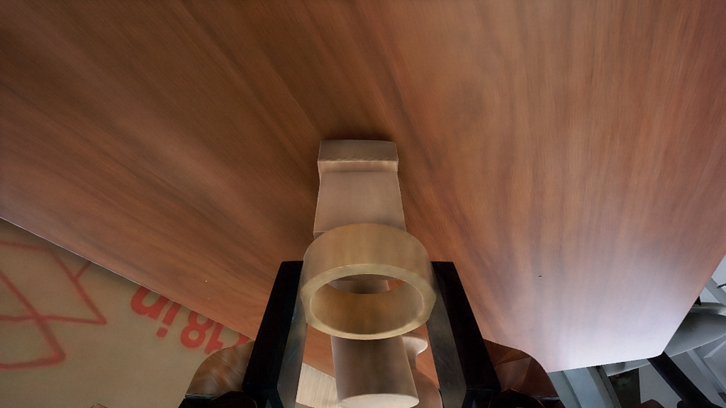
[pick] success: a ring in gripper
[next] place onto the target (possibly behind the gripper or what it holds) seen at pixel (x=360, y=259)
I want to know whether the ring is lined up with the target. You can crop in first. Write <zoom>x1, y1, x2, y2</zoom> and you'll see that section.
<zoom>270, 140, 480, 350</zoom>
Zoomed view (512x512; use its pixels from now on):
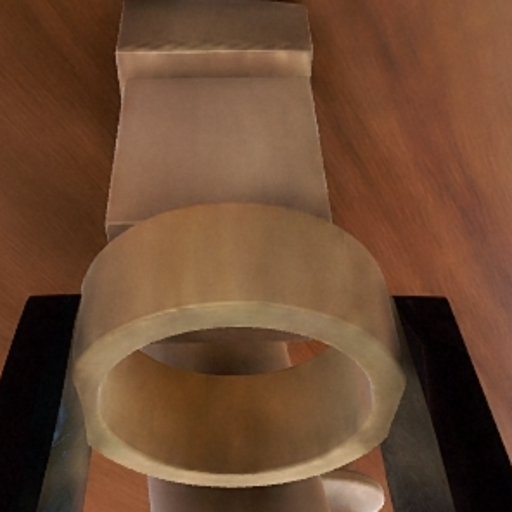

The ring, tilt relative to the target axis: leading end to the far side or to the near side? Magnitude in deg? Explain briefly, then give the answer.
Leading end at (233, 305)
10 mm back along its center line: (235, 371)
If it were straight, that would be at (235, 374)
The difference has a component of 2.9 px to the near side
At about 3.97 px/mm, that's 2.9 / 3.97 = 0.7 mm
Its tail end leans asin(0.7 / 10) = 4° that way, so its leading end points to the far side
Answer: 4° to the far side
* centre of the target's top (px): (219, 290)
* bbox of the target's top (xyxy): [101, 221, 333, 346]
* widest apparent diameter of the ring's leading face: 304 px
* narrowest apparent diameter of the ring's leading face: 189 px
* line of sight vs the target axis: 56°
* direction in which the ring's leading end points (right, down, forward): [-0.01, -0.66, 0.76]
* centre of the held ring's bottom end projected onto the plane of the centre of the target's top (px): (233, 290)
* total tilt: 4°
